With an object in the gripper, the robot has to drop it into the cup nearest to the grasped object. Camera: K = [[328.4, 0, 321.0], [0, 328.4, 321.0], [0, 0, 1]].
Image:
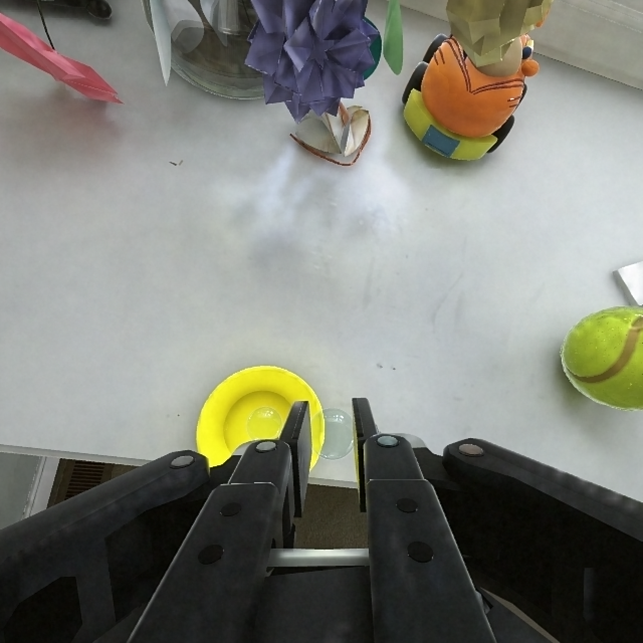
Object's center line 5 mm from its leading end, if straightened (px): [335, 433]
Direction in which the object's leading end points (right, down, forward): [0.06, 0.16, 0.99]
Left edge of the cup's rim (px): [200, 429]
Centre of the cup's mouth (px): [263, 429]
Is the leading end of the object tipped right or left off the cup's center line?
Right
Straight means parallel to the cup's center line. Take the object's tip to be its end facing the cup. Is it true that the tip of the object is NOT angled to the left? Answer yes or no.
yes
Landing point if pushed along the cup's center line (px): [317, 429]
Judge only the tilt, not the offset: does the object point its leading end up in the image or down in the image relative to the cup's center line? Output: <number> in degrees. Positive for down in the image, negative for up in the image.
-7.1
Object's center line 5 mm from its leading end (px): [332, 435]
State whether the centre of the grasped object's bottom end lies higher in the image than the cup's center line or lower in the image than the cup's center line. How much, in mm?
0 mm
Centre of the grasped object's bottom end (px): [332, 432]
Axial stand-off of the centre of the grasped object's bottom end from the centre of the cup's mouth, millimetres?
Unclear from nearly end-on: probably 24 to 42 mm. A look from the side would settle it.
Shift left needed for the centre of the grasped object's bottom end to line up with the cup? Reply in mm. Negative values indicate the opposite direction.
26
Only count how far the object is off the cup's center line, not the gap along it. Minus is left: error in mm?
26 mm
